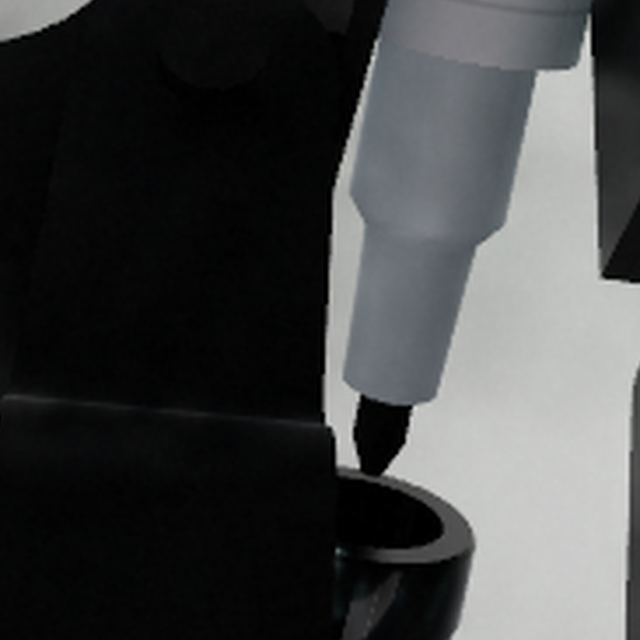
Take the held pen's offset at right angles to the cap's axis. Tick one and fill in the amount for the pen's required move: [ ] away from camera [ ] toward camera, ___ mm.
Toward camera, 2 mm
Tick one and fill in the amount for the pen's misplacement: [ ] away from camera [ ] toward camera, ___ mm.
Away from camera, 2 mm
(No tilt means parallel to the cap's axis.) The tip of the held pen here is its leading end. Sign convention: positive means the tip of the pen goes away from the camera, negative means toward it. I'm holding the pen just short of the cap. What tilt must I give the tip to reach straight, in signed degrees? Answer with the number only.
-6
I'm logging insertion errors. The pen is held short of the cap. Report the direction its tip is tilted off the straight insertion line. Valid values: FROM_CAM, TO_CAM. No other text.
FROM_CAM
